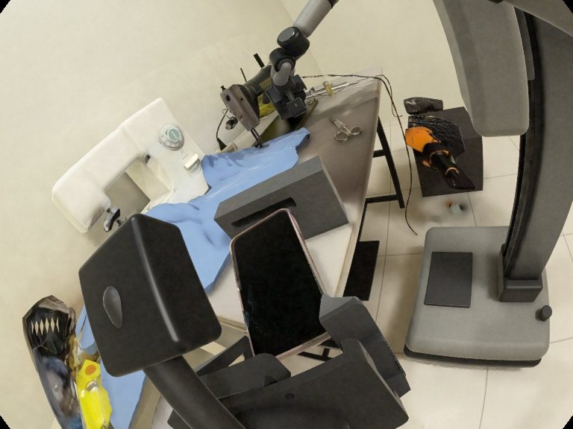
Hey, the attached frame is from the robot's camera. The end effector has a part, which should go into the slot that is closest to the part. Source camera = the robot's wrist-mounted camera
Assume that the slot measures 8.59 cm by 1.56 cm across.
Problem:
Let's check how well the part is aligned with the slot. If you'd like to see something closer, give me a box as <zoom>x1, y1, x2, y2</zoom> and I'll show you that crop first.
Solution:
<zoom>110, 170, 360, 420</zoom>
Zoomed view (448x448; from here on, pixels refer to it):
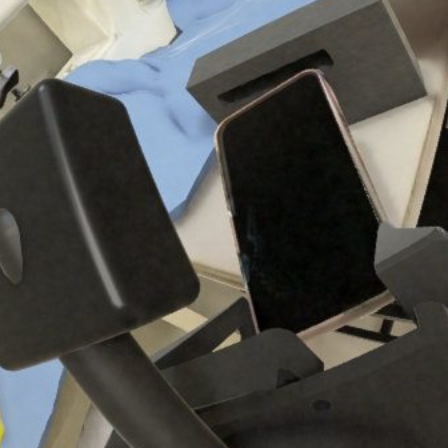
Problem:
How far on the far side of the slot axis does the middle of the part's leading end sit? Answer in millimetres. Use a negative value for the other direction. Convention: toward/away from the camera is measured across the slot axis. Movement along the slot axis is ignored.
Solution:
0.9
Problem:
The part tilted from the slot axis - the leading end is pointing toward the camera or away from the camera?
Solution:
Away
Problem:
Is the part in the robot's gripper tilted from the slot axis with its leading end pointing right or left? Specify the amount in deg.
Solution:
Left, 15°
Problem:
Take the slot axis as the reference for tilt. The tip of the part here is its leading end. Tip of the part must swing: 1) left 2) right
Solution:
2
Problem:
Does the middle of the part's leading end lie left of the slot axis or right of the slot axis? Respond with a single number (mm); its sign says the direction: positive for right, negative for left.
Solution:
-2.8
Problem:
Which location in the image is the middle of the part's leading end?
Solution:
(266,98)
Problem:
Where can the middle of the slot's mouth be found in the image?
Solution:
(273,81)
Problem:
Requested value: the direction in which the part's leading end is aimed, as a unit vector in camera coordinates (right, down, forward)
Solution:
[-0.26, -0.60, 0.76]
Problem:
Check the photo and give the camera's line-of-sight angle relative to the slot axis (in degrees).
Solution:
39°
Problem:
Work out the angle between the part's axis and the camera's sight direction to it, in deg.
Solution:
41°
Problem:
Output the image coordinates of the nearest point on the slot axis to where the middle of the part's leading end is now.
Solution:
(270,98)
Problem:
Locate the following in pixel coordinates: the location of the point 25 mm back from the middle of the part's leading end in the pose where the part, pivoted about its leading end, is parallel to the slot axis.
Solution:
(262,126)
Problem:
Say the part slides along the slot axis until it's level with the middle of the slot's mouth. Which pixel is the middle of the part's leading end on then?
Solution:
(268,81)
